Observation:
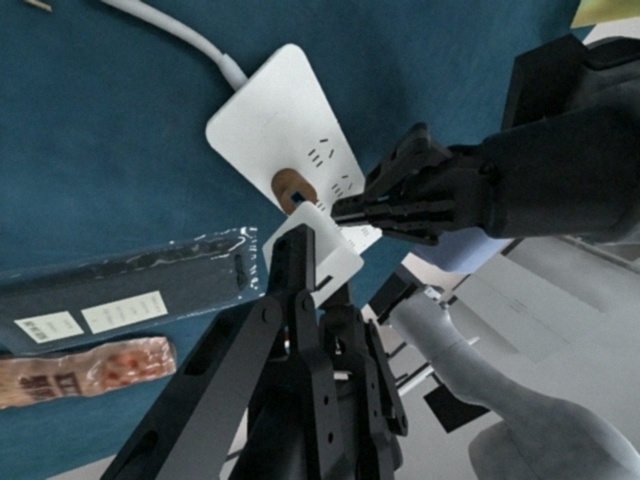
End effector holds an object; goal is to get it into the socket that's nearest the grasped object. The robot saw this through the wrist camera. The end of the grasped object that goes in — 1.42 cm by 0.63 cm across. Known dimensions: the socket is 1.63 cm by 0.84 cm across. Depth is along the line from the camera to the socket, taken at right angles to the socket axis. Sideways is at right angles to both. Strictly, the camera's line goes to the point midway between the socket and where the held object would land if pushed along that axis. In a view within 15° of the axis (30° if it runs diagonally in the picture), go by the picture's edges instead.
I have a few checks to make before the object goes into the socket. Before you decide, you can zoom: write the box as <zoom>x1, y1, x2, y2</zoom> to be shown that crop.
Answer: <zoom>260, 160, 360, 260</zoom>
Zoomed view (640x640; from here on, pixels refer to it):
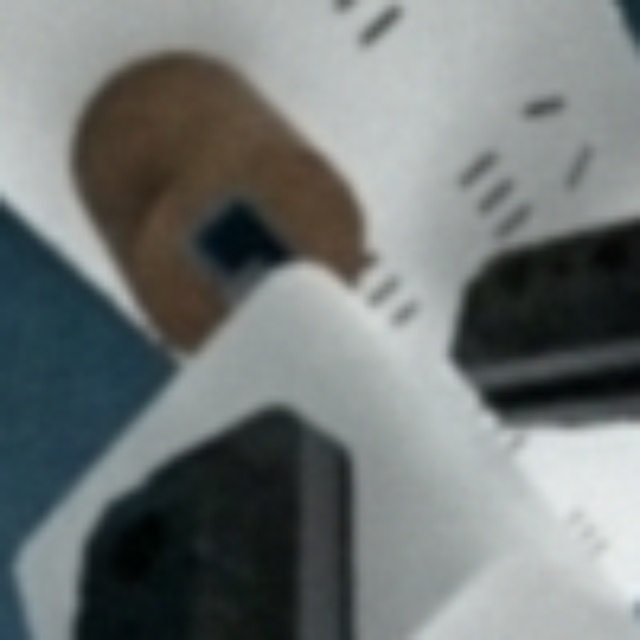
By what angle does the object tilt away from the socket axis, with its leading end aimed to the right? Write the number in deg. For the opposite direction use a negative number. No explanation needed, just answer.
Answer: 2
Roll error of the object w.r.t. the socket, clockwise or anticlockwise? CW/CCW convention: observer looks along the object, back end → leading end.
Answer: Anticlockwise
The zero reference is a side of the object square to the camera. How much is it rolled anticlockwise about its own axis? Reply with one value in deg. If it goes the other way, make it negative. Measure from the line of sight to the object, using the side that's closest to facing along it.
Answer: 16
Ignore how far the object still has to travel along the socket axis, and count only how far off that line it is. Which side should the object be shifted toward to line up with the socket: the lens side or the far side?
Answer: the lens side
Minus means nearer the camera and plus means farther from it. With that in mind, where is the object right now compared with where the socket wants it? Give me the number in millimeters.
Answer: +2.4 mm
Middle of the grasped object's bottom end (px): (277, 304)
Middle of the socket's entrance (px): (255, 264)
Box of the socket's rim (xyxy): [189, 197, 316, 326]
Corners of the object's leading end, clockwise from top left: (254, 254), (332, 315), (298, 351), (219, 293)
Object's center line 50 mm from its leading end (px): (448, 560)
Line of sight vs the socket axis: 32 deg
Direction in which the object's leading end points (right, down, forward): [-0.38, -0.60, 0.70]
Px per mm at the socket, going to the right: 8.0
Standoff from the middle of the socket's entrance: 6.5 mm
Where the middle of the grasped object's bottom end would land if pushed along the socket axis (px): (260, 281)
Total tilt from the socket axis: 2 deg
